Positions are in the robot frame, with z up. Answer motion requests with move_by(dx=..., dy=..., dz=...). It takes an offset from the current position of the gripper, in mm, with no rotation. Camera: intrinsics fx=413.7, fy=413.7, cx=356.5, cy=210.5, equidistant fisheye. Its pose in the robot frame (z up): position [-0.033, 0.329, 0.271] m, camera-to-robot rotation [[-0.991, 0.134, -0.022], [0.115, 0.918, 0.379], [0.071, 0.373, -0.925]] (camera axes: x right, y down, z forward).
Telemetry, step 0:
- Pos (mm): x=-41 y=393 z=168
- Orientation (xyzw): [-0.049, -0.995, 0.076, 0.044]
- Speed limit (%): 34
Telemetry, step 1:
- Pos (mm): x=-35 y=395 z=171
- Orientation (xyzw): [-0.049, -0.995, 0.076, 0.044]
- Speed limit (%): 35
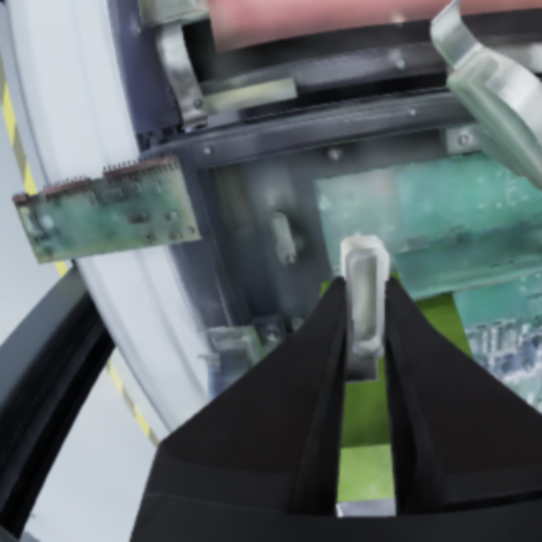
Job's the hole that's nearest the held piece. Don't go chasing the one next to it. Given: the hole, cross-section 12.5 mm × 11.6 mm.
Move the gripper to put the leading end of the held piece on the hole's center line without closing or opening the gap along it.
move_by(dx=4, dy=0, dz=-10)
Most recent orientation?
[-0.049, -0.995, 0.076, 0.044]
